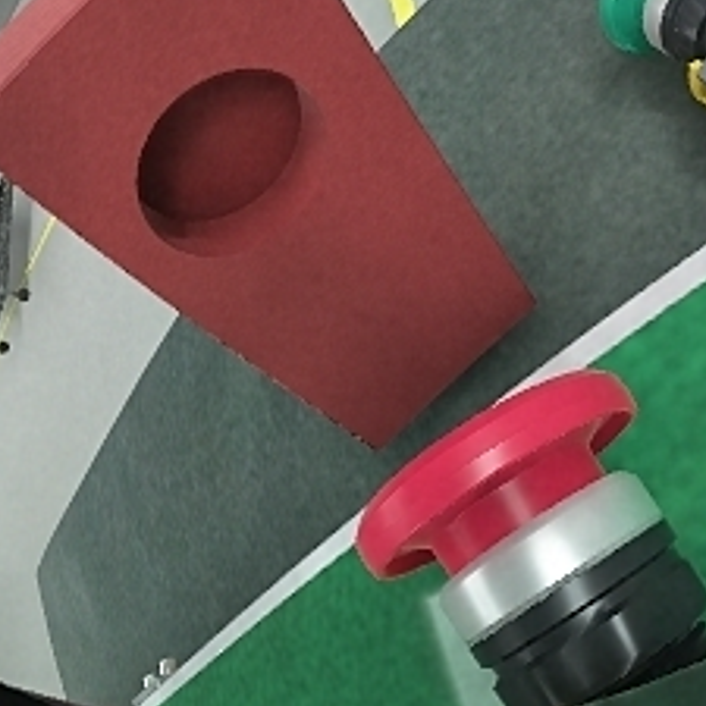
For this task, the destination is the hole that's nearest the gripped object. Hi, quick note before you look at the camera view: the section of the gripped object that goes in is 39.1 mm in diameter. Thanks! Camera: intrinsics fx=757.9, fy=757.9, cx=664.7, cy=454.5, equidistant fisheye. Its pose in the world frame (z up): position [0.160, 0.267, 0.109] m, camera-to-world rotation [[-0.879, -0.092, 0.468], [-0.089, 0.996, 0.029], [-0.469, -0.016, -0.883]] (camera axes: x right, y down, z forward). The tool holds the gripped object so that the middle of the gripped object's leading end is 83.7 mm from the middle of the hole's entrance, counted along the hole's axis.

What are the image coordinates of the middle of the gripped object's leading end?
x=475, y=443

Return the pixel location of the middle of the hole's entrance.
x=235, y=166

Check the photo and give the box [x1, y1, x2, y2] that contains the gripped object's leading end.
[354, 359, 592, 520]

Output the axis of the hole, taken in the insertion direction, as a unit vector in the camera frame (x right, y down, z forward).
[-0.66, -0.65, 0.36]

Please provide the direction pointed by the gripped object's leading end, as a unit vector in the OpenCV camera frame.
[-0.56, -0.82, 0.07]

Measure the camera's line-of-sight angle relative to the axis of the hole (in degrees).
31 degrees

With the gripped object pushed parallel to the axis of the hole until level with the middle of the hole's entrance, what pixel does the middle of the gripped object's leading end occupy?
x=253, y=162

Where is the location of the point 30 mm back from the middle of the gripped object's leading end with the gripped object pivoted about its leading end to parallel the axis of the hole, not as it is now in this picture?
x=629, y=620

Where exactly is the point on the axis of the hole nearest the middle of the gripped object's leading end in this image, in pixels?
x=450, y=454

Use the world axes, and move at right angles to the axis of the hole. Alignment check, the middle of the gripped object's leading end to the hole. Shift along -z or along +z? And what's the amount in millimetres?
+z, 3.3 mm

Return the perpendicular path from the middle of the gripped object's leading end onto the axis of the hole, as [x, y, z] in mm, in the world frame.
[1.1, 1.5, 3.3]

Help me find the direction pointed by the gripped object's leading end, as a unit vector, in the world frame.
[0.60, -0.77, 0.22]

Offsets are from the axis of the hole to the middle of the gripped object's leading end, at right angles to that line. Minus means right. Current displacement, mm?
-3.3 mm

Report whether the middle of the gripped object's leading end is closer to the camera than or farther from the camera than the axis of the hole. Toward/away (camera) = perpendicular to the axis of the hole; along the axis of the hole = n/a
farther

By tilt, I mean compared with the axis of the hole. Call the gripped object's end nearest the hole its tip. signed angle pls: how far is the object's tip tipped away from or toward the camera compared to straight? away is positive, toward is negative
-19°
